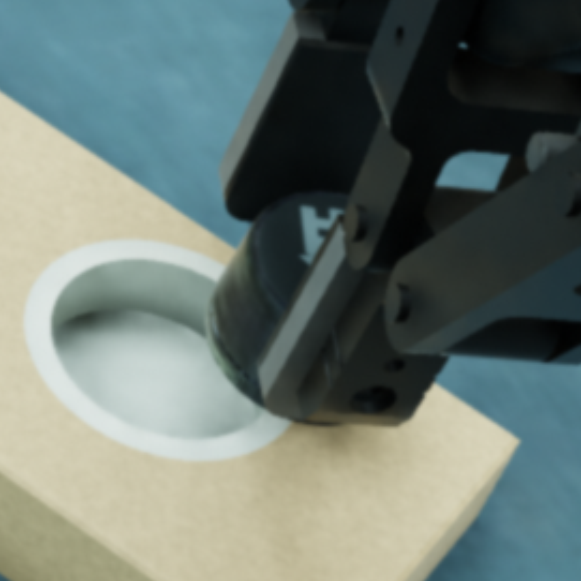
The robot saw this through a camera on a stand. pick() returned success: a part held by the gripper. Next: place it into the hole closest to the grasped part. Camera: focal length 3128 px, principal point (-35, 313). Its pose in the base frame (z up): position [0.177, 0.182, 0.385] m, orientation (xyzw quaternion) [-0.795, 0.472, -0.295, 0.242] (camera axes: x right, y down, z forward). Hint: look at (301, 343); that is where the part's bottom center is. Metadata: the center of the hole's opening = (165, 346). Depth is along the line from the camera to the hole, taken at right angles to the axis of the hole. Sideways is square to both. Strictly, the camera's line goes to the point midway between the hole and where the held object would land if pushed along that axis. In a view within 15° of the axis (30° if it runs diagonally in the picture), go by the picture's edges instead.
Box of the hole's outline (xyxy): [51, 259, 279, 439]
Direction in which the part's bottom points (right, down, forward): [-0.25, 0.60, 0.76]
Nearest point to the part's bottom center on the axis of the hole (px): (171, 333)
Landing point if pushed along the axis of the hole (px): (295, 356)

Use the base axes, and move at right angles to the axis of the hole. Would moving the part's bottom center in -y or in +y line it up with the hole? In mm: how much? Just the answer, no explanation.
17.7 mm +y

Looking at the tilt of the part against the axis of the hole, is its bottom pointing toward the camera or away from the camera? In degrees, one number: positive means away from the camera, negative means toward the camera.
4

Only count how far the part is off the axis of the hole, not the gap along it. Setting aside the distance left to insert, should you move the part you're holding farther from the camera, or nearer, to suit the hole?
Nearer

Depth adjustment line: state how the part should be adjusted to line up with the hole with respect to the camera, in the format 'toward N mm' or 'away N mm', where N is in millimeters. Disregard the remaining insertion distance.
toward 9.6 mm

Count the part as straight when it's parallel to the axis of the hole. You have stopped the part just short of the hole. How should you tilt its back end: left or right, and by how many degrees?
Left, 2°

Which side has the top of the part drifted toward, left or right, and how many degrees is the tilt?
Right, 2°

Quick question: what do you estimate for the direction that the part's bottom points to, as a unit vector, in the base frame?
[0.07, 0.04, -1.00]

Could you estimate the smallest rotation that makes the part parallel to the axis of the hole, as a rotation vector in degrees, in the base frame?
[-2, 4, 0]
